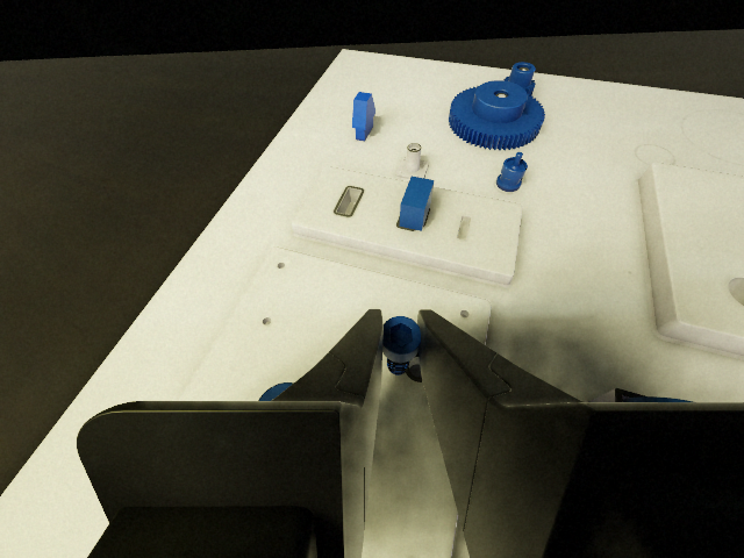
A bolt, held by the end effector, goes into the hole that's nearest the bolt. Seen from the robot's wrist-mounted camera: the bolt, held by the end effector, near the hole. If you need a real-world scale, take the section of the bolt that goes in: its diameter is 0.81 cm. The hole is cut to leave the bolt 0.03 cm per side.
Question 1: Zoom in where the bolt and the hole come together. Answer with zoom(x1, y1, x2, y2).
zoom(330, 320, 450, 440)
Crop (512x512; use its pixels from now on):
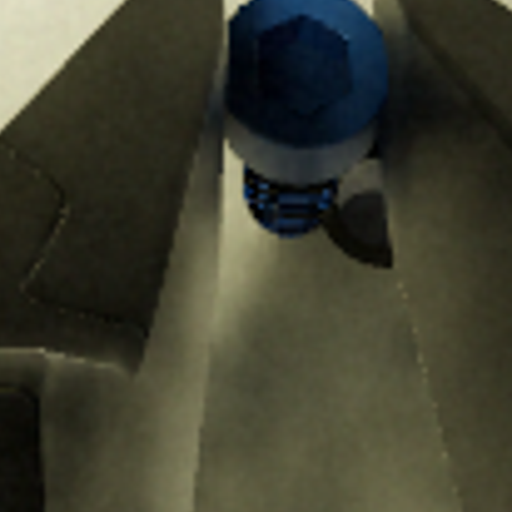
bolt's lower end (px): (288, 191)
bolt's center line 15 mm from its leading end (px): (295, 129)
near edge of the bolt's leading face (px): (279, 237)
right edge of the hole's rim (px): (430, 211)
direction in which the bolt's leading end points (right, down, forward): [0.03, 0.53, 0.85]
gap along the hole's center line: 11.8 mm
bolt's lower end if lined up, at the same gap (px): (395, 156)
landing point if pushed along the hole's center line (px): (284, 233)

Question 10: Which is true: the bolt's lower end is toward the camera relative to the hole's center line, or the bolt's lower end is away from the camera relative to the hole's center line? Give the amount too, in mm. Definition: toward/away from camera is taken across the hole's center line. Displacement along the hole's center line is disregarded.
5.1 mm toward

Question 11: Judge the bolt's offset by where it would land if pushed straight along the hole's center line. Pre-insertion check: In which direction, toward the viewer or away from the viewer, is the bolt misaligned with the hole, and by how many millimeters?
Toward the viewer, 5.1 mm

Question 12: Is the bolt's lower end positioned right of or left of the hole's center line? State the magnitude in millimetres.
8.5 mm left

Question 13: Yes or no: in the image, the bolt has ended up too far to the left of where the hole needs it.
Yes
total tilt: 1°
